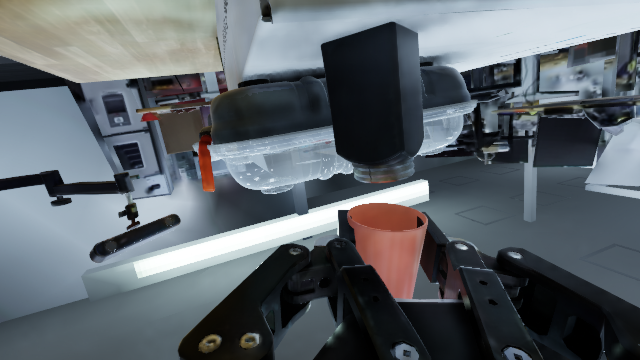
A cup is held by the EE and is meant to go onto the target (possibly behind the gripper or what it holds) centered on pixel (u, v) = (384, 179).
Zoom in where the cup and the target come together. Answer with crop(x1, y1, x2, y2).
crop(290, 120, 470, 300)
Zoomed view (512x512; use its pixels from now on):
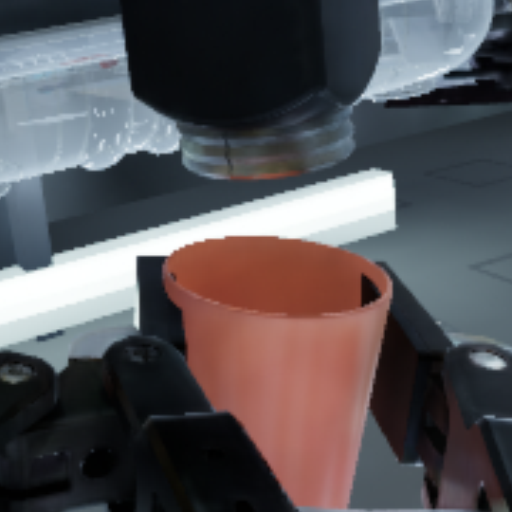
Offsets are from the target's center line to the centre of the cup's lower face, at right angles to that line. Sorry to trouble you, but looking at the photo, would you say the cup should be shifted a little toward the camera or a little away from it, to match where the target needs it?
away
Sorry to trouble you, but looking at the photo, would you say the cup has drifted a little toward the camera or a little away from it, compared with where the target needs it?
toward
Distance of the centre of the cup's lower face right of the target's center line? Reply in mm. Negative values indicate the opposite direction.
-0.8
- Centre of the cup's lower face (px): (274, 268)
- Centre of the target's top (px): (269, 170)
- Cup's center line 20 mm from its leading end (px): (269, 369)
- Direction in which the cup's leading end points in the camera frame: [0.00, -0.97, -0.23]
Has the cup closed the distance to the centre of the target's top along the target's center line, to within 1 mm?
No
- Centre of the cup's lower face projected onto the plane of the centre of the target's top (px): (266, 178)
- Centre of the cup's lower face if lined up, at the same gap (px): (278, 257)
